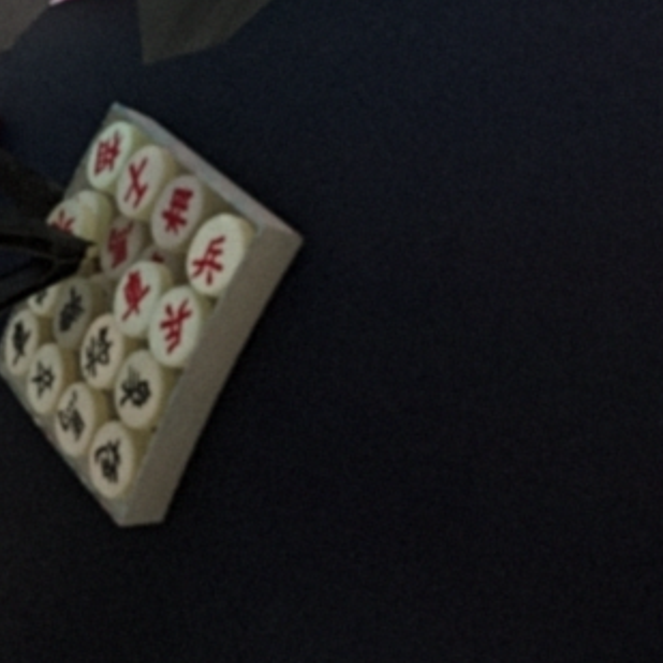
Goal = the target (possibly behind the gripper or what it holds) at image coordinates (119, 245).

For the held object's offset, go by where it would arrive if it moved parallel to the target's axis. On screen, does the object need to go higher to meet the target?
Yes
